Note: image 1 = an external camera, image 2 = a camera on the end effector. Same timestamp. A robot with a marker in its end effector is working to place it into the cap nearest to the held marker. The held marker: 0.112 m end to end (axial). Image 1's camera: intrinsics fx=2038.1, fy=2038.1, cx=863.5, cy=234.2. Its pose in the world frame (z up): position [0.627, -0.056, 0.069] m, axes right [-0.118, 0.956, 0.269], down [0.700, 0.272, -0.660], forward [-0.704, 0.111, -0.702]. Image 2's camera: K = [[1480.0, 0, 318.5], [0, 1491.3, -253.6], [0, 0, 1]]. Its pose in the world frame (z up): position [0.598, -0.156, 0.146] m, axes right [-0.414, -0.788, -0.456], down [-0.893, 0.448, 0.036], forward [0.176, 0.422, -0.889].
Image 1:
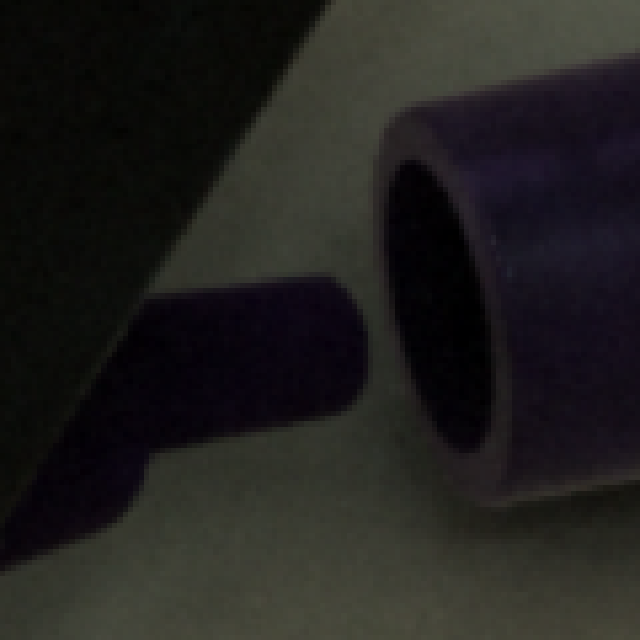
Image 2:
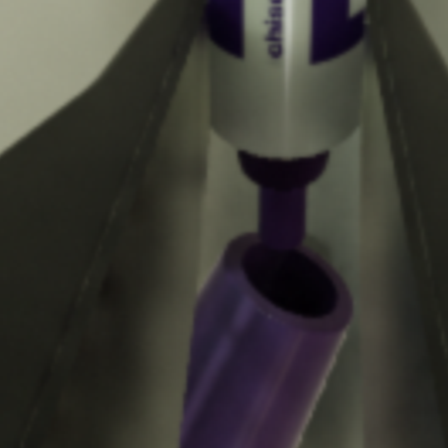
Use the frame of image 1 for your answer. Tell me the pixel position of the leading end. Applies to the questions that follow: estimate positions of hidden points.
[364, 337]
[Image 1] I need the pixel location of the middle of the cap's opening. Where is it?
[436, 307]
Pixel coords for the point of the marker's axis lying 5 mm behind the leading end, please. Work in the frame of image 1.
[249, 357]
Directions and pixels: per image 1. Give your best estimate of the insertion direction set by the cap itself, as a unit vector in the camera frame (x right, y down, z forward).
[0.85, -0.18, 0.49]
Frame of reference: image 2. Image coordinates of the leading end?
[281, 246]
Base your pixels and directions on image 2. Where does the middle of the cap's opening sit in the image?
[289, 279]
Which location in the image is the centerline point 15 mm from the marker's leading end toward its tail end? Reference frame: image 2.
[283, 135]
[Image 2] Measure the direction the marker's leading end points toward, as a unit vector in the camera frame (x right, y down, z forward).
[-0.02, 0.89, 0.45]
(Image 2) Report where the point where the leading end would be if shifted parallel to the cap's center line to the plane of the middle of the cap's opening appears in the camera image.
[268, 273]
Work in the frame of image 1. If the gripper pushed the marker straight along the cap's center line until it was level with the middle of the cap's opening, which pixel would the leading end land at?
[459, 317]
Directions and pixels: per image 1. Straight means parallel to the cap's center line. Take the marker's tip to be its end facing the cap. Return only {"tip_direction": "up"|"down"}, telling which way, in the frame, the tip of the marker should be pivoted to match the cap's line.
{"tip_direction": "up"}
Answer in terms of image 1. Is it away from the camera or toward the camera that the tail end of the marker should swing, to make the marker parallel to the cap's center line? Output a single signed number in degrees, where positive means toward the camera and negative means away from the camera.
-26
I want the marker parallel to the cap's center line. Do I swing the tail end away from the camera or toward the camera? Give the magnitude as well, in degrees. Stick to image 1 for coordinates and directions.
26 degrees away
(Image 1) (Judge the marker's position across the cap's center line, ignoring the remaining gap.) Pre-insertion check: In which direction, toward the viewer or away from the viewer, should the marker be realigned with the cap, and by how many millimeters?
Away from the viewer, 2.5 mm
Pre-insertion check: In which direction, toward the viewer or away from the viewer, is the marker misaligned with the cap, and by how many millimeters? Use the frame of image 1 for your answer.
Toward the viewer, 2.5 mm
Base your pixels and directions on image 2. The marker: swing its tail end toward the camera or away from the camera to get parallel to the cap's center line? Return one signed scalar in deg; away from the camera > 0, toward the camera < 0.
18
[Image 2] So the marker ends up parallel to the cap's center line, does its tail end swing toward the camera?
No
